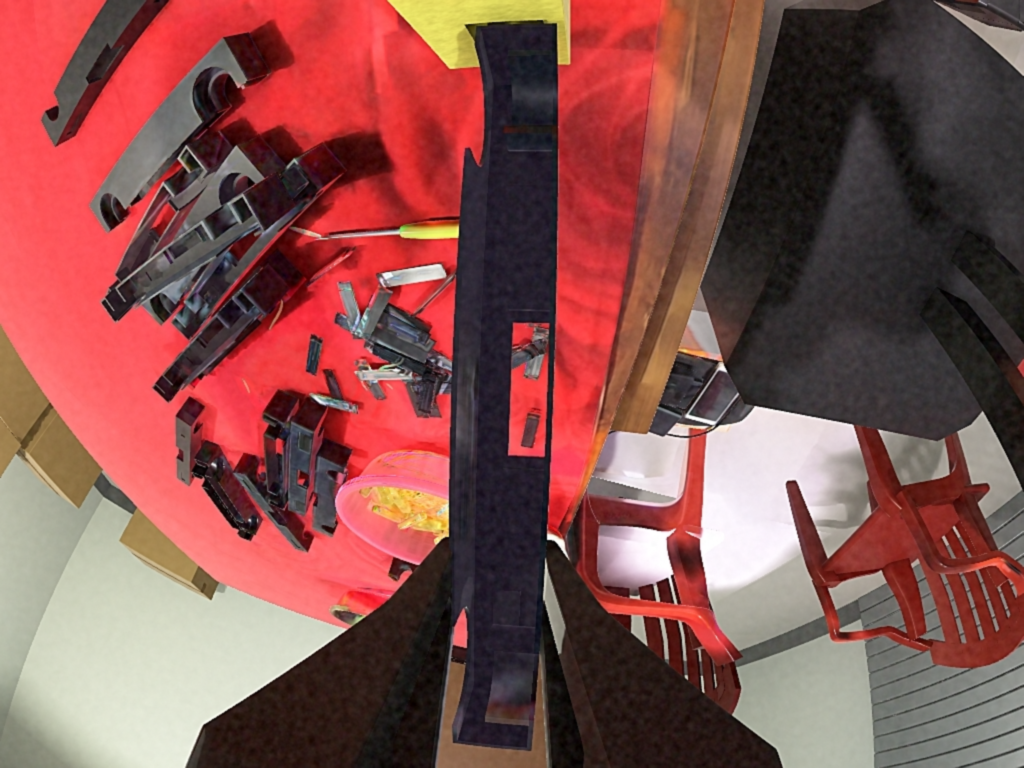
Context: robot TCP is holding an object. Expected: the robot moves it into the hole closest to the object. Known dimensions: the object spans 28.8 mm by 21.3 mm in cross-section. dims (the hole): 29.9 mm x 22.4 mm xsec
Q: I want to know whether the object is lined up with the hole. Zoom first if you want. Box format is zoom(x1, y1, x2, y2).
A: zoom(300, 0, 780, 480)
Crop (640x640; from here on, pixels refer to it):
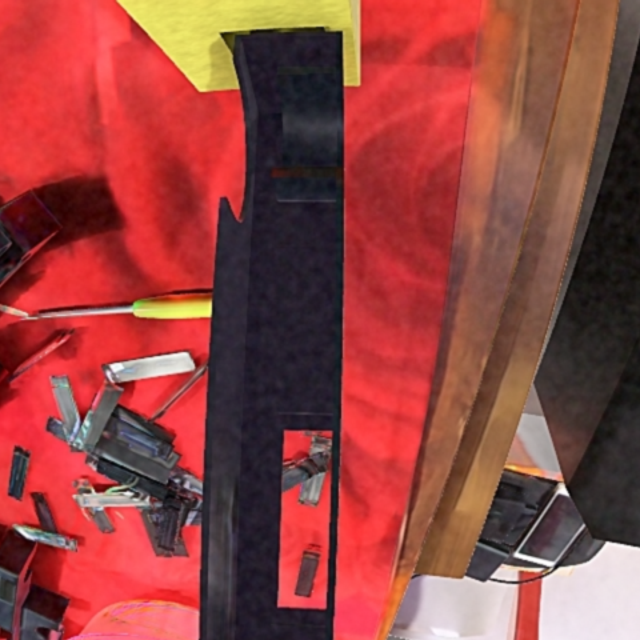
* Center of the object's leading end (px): [294, 75]
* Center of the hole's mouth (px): [281, 55]
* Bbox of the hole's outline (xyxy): [218, 26, 335, 80]
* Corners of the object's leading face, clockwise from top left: [235, 34], [342, 31], [344, 112], [254, 113]
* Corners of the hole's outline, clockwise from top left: [218, 32], [324, 26], [335, 77], [248, 80]
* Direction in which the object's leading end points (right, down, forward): [0.03, -1.00, -0.01]
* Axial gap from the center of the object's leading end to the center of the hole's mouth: 8.9 mm
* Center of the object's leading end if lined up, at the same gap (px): [281, 87]
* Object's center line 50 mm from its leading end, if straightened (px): [289, 290]
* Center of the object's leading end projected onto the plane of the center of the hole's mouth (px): [295, 41]
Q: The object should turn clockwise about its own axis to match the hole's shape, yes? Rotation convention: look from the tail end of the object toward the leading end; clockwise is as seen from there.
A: No
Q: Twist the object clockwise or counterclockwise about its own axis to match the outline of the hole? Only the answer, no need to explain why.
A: Counterclockwise
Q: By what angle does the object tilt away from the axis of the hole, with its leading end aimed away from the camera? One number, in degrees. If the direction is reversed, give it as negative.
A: 18
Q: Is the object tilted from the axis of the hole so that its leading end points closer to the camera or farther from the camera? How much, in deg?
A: Farther, 18 degrees
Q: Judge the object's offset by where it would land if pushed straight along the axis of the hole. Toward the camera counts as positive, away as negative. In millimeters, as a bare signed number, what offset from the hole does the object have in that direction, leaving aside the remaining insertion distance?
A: 8.3
